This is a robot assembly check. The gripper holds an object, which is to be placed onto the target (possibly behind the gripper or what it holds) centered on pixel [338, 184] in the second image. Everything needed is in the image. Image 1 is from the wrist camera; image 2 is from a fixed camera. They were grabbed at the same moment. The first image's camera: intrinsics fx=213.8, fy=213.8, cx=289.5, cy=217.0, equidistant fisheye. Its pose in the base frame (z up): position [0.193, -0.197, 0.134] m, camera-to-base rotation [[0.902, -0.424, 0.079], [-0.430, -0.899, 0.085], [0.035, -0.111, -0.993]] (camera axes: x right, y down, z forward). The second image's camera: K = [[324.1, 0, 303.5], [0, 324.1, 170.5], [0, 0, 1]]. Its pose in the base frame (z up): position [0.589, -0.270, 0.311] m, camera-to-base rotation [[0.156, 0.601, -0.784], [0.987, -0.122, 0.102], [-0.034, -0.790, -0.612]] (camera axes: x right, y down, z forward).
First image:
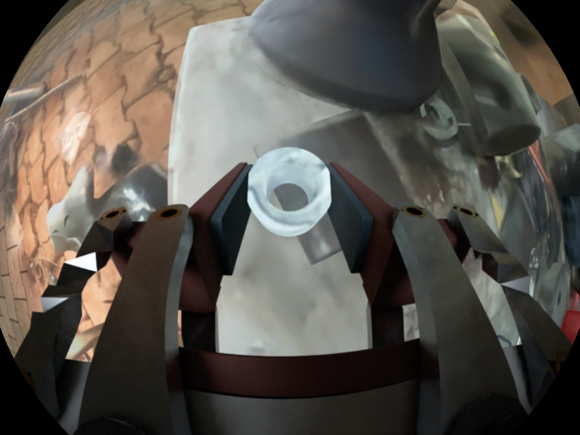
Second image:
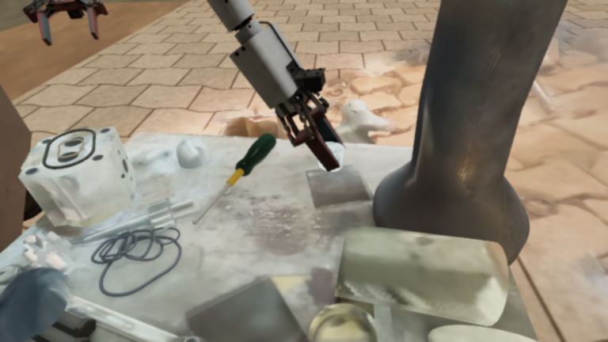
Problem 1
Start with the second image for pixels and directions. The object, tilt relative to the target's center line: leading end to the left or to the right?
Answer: left
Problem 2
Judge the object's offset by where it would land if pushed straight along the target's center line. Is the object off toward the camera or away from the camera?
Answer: away from the camera
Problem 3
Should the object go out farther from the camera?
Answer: No
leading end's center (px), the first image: (288, 202)
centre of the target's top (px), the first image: (341, 176)
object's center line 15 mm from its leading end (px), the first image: (289, 194)
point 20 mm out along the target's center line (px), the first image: (351, 165)
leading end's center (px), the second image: (330, 163)
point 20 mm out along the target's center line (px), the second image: (338, 173)
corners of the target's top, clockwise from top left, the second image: (304, 170), (357, 163), (376, 201), (315, 209)
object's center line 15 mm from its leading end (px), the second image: (331, 155)
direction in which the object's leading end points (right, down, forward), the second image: [-0.03, 0.79, 0.62]
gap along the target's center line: 9.7 mm
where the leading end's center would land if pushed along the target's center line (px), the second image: (330, 168)
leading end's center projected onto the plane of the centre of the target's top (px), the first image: (288, 204)
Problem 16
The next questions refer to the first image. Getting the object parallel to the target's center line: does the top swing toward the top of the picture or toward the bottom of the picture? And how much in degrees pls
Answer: 4° down
